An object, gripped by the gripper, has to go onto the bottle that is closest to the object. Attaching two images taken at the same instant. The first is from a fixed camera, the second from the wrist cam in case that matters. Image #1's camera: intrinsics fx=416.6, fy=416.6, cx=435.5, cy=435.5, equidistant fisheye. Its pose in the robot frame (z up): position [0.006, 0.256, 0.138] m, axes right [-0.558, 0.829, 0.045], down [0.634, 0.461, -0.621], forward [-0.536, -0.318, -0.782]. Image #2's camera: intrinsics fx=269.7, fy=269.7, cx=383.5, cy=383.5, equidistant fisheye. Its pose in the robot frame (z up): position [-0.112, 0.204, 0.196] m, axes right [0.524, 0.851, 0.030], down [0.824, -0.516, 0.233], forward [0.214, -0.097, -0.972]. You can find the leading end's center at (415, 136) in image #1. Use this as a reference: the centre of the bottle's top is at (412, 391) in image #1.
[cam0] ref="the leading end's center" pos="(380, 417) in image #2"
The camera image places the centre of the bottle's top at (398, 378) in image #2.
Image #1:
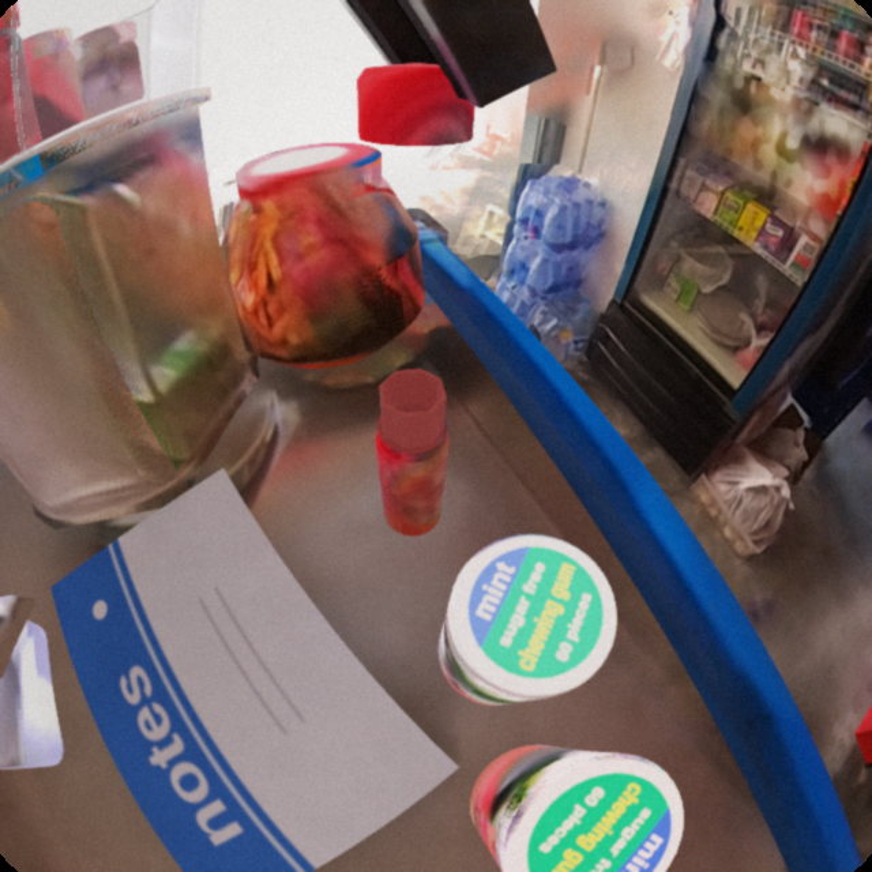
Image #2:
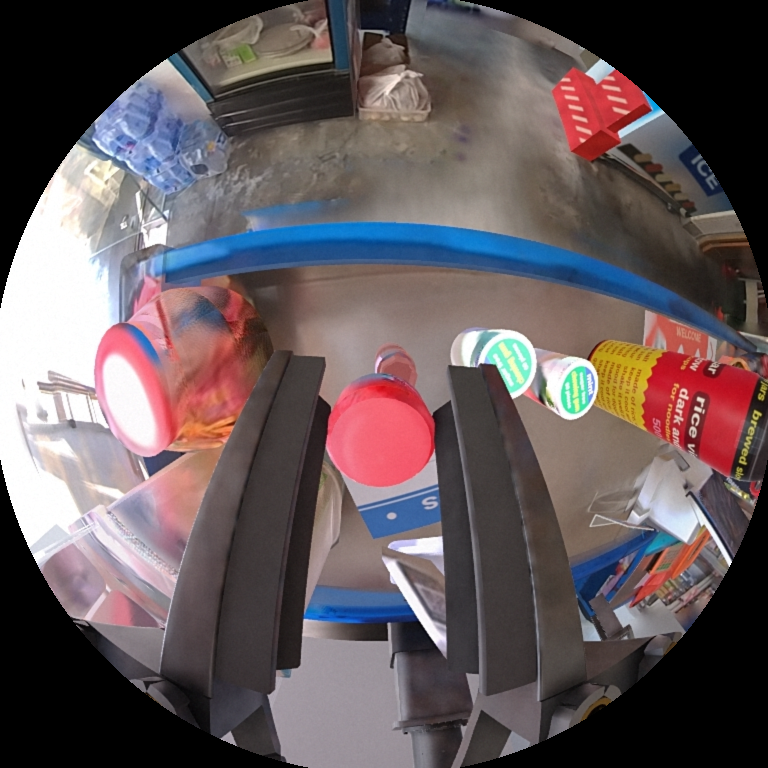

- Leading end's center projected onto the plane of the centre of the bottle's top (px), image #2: (377, 370)
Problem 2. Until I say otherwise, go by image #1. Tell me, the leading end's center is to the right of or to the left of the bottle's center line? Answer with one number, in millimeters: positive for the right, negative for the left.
-0.3
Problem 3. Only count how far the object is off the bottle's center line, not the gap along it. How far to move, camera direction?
13.5 mm toward the camera.
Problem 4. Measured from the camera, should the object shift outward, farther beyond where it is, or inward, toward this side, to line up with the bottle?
Inward
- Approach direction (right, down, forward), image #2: [-0.03, -0.23, 0.97]
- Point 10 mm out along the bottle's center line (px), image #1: (412, 369)
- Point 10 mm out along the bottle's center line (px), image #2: (400, 381)
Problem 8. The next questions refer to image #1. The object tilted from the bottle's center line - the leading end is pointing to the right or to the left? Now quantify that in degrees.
0°
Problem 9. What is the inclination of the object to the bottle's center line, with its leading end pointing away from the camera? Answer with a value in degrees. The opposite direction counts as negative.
0
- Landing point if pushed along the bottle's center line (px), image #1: (411, 364)
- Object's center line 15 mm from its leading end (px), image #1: (416, 82)
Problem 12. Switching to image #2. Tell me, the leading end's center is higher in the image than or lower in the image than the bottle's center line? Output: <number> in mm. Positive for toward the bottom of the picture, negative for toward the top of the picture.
-4.9
